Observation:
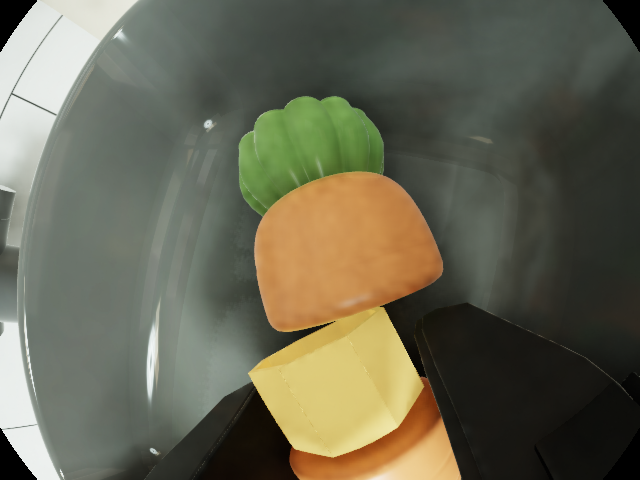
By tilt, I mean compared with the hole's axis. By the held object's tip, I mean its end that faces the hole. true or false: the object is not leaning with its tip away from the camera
true

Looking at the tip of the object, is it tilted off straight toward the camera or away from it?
Toward

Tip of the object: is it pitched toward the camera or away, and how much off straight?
Toward, 2°

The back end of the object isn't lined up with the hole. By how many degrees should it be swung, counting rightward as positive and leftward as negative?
-10°

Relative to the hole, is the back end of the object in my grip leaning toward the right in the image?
Yes

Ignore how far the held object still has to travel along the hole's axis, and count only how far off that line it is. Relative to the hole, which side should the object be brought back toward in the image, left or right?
Right

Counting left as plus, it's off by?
10.6 mm

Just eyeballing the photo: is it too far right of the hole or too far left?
It's too far left.
